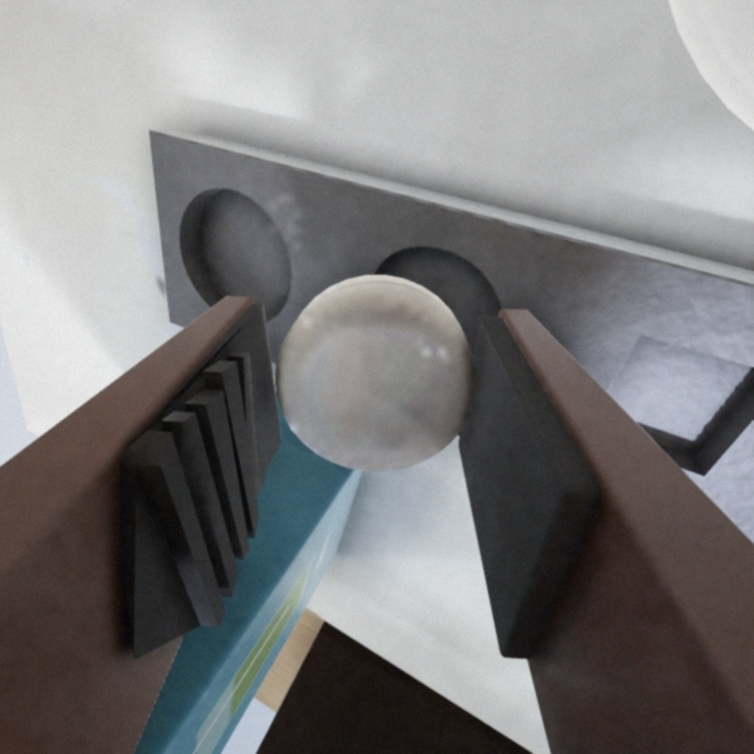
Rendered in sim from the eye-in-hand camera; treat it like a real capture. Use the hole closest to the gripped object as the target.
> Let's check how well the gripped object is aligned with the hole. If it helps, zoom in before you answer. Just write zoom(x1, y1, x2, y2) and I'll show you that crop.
zoom(200, 130, 580, 510)
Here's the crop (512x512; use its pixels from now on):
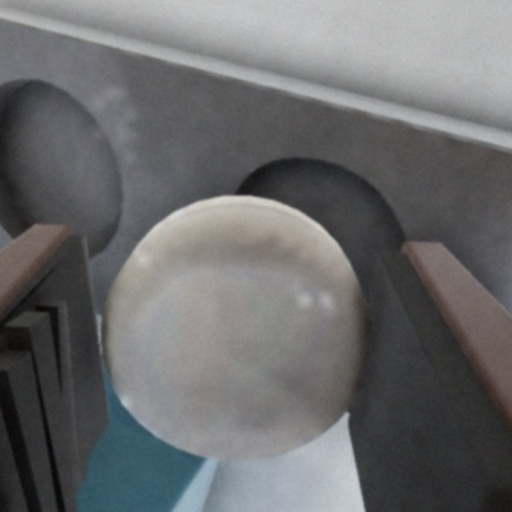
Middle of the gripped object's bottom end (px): [238, 315]
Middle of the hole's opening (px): [301, 263]
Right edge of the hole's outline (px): [407, 278]
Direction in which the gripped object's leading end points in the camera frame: [0.03, -0.40, 0.91]
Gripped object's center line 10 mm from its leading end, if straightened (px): [206, 351]
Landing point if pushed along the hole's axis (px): [300, 247]
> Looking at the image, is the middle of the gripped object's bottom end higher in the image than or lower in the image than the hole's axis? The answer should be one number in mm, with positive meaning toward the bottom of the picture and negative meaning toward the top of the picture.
-3.1
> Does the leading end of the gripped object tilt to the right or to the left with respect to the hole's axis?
Left
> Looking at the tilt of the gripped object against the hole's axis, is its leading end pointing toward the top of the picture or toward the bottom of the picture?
Down
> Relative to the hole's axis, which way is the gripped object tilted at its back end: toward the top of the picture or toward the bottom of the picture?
Up
